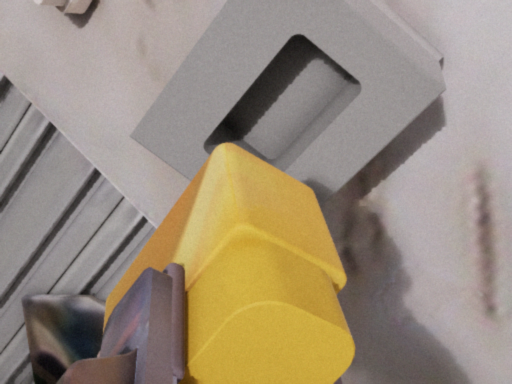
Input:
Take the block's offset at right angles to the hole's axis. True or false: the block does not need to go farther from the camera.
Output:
True

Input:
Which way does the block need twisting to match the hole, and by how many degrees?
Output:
Clockwise, 2°

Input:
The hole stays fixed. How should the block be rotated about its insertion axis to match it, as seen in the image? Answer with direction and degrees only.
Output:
clockwise 2 degrees

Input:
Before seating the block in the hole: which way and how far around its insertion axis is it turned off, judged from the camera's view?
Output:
counterclockwise 2°

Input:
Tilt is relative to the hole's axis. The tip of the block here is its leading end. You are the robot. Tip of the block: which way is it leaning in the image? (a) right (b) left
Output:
b

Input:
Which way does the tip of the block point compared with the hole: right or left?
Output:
Left

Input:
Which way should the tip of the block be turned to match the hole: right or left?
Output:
Right

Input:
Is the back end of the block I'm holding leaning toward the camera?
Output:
Yes.

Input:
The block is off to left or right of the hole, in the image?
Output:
Left

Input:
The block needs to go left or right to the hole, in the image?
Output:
Right

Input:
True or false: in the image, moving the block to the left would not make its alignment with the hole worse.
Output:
False
